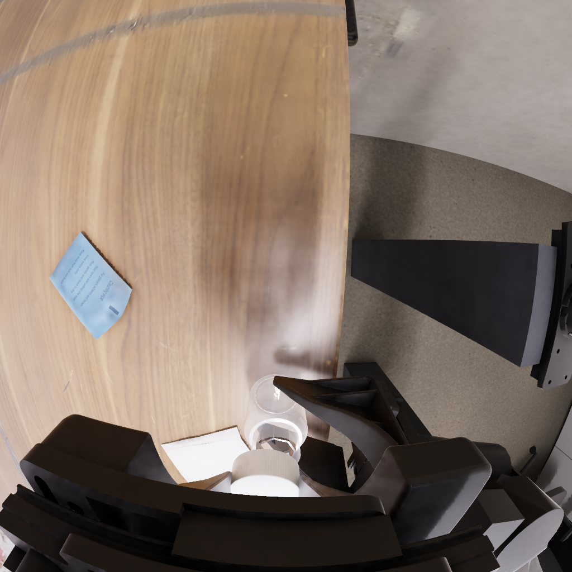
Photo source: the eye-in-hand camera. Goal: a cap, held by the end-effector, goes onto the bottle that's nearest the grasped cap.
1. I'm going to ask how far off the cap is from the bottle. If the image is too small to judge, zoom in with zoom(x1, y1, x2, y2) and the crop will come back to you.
zoom(200, 370, 330, 500)
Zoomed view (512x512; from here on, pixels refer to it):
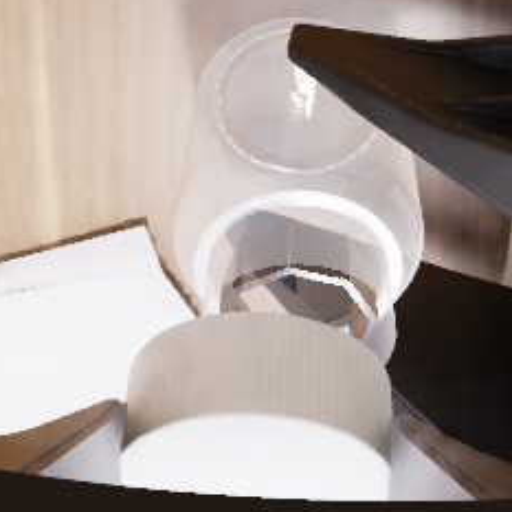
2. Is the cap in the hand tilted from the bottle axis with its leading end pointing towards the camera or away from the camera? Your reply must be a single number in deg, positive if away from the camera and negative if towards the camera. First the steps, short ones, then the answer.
Leading end at [259, 391]
10 mm back along its center line: [256, 445]
If it were straight, that would be at [257, 439]
The difference has a component of 6.8 px away from the camera
At about 4.67 px/mm, that's 6.8 / 4.67 = 1.5 mm
Its rear end leans asin(1.5 / 10) = 9° that way, so its leading end points towards the camera
So: -9
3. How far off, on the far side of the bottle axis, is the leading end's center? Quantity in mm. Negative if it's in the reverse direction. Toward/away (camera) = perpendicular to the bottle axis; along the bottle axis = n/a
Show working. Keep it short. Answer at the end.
Leading end at [259, 391], bottle at [297, 326]
Gap along the axis ≈ 25.2 mm
Pushed straight on, it lands at [265, 284]
Its miss has a component of 40.7 px towards the camera
Scale that way ≈ 4.49 px/mm
Offset = 40.7 / 4.49 = 9.1 mm
So: -9.1
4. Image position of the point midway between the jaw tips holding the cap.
[249, 433]
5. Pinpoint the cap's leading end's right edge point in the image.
[390, 394]
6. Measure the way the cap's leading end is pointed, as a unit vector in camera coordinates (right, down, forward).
[-0.01, -0.29, 0.96]
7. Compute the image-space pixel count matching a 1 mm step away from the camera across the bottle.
4.4
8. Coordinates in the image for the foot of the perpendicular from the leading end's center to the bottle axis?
[295, 433]
